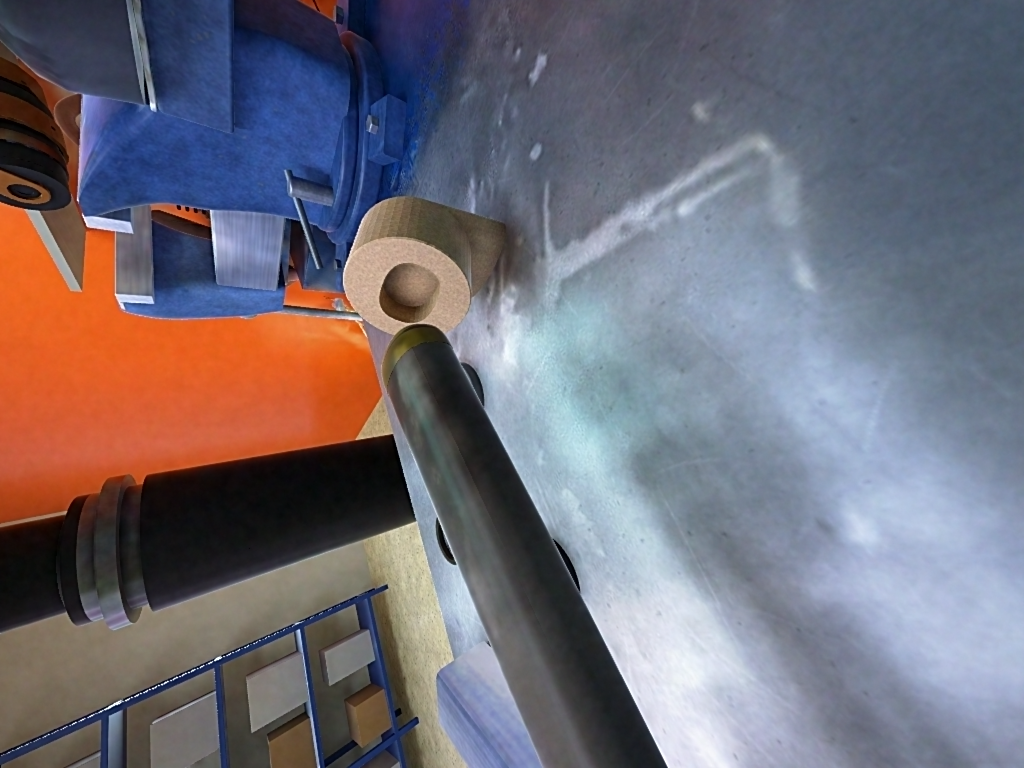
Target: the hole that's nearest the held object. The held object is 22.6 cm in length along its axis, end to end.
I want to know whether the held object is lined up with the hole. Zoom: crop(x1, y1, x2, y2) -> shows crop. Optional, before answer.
crop(30, 110, 580, 660)
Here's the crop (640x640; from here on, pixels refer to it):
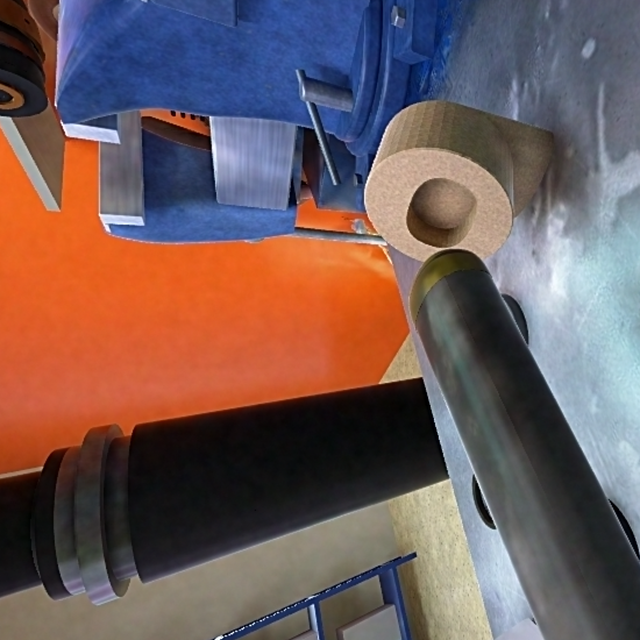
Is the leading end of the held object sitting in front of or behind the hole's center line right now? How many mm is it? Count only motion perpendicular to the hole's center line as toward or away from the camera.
4.9 mm in front
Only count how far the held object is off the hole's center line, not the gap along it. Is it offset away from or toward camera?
Toward
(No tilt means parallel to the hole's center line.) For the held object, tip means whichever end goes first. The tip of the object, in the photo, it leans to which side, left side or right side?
left
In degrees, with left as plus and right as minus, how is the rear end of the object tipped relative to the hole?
-24°
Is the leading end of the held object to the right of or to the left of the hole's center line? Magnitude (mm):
3.2 mm right
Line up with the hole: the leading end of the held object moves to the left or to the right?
left
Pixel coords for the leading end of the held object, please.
[442, 280]
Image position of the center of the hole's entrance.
[441, 215]
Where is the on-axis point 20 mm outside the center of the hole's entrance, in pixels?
[435, 253]
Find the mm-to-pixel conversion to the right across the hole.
2.9
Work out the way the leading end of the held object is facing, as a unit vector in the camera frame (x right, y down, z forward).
[-0.46, -0.75, 0.47]
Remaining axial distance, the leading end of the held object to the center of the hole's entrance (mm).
35.9 mm
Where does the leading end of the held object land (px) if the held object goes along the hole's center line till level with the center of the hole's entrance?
[452, 207]
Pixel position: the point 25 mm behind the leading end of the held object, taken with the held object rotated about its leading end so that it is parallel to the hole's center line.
[433, 348]
